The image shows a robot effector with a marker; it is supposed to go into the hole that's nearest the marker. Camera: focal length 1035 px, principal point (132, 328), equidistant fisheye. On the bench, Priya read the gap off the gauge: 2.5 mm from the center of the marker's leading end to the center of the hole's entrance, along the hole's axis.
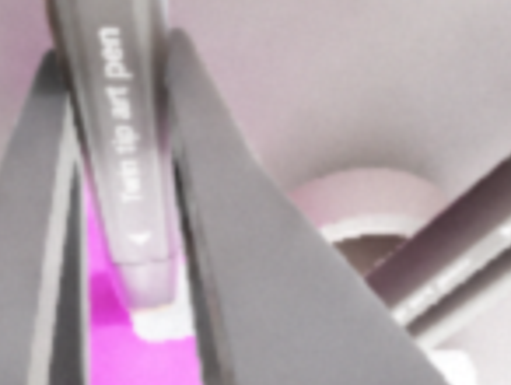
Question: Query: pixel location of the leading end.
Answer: (148, 290)

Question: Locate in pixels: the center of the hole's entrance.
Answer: (173, 301)

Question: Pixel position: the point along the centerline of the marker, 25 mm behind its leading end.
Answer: (140, 238)

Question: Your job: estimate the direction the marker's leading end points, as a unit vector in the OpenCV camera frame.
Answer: [0.07, 0.34, 0.94]

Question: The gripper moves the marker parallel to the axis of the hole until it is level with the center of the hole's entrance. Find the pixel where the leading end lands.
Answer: (150, 297)

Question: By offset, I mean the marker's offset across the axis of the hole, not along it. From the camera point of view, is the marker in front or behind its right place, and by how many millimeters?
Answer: Behind, 2.5 mm

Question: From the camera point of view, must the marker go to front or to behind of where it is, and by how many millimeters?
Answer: To front, 2.5 mm

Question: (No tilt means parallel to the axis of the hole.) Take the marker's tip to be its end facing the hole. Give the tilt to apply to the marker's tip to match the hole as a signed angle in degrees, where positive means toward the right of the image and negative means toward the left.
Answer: +3°

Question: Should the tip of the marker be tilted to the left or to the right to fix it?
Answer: The tip should be tilted to the right.

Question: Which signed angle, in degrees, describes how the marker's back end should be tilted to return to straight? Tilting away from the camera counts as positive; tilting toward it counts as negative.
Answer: +15°
